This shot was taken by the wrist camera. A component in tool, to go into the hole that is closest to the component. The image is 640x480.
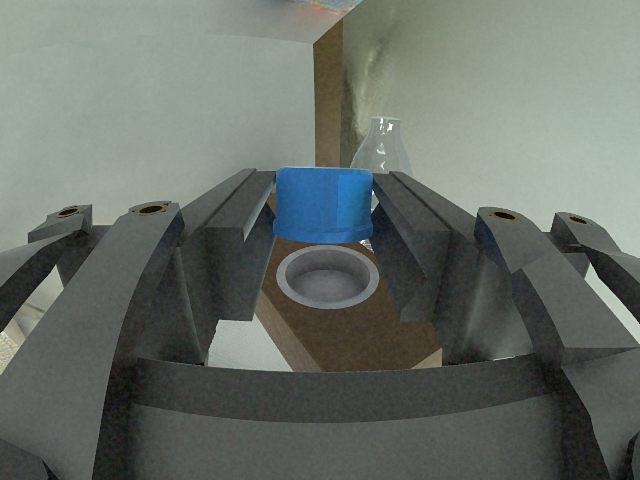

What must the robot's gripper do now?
Swing the component's tail end 18.3 degrees nearer to the camera, pivoting on its leading end. Move the component 2 mm to the right and 20 mm further from the camera. Then slide it straight in.
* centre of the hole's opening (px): [327, 273]
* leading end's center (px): [322, 231]
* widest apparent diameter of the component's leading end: 99 px
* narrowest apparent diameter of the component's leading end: 21 px
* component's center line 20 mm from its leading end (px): [324, 170]
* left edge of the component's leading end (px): [273, 229]
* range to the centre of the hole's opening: 14.1 cm
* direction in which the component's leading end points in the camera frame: [-0.03, 0.97, 0.24]
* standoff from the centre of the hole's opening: 33 mm
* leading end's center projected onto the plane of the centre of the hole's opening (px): [321, 303]
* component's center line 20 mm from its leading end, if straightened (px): [324, 173]
